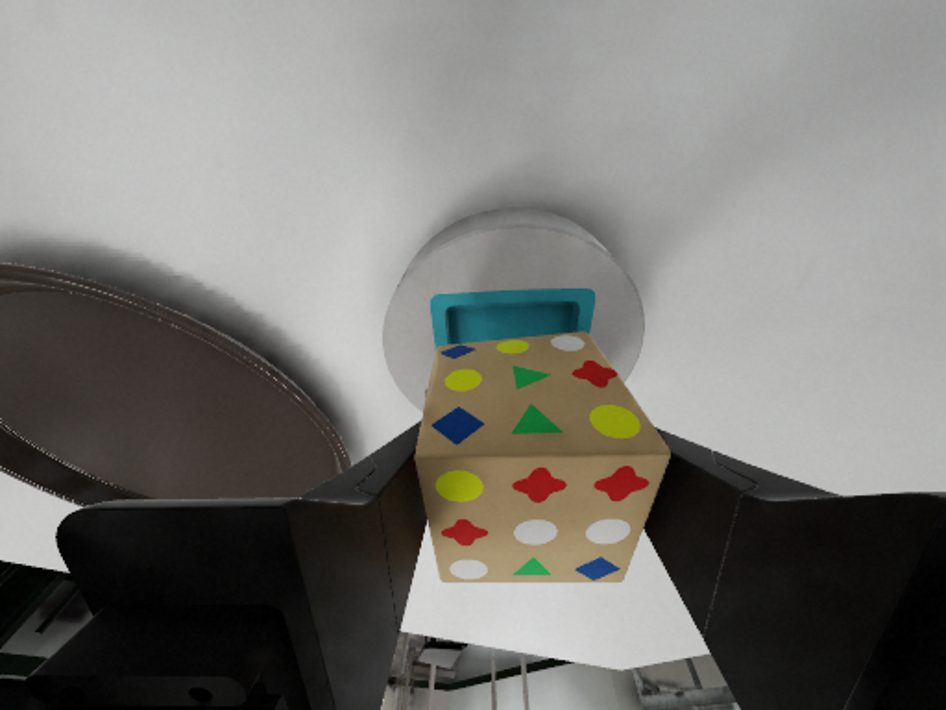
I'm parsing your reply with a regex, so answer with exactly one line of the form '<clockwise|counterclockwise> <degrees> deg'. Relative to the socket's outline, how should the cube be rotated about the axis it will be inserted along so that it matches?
clockwise 2.8 deg
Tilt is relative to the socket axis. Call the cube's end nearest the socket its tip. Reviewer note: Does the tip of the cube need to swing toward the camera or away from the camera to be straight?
The tip needs to swing 6.9° toward the camera.
